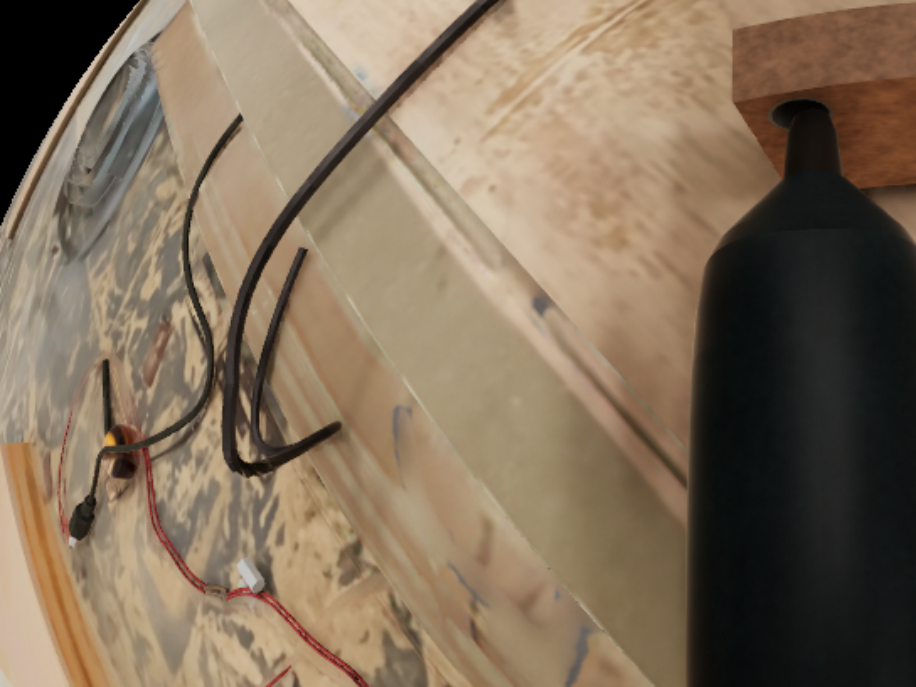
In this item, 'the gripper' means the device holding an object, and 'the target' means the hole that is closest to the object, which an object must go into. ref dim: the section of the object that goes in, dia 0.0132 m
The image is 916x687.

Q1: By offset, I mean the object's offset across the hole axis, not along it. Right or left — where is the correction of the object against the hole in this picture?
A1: Left
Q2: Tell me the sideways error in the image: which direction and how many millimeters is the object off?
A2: Right, 2.8 mm
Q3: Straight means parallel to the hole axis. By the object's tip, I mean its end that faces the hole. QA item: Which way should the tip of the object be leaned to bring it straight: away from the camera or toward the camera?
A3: The tip should be leaned 14° toward the camera.
